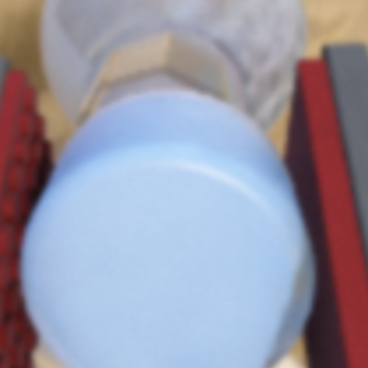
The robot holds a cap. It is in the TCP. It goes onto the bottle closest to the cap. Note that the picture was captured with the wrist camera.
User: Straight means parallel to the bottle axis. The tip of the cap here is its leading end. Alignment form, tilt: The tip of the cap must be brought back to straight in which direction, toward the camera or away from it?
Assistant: The tip must be brought back 6° toward the camera.
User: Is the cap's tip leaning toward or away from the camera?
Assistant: It's leaning away from the camera.
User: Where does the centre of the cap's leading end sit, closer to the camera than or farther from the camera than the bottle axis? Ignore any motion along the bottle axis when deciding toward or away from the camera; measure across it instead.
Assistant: Farther
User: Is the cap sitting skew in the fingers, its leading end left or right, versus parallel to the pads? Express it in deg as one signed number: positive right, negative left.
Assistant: 0
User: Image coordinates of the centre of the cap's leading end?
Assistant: x=169, y=204
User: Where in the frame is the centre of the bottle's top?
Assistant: x=156, y=149
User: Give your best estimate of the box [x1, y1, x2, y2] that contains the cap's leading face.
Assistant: [52, 88, 290, 309]
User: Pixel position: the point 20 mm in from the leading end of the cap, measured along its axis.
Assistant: x=164, y=277
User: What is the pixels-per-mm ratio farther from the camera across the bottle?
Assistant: 6.0
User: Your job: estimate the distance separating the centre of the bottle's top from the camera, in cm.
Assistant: 10.4 cm
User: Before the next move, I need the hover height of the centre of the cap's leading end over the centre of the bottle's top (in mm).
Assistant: 13 mm
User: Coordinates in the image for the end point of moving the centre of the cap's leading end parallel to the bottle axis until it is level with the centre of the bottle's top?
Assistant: x=173, y=162
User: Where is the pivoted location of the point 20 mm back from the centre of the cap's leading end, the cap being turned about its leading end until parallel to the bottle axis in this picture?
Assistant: x=162, y=294
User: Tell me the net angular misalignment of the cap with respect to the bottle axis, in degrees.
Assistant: 6°
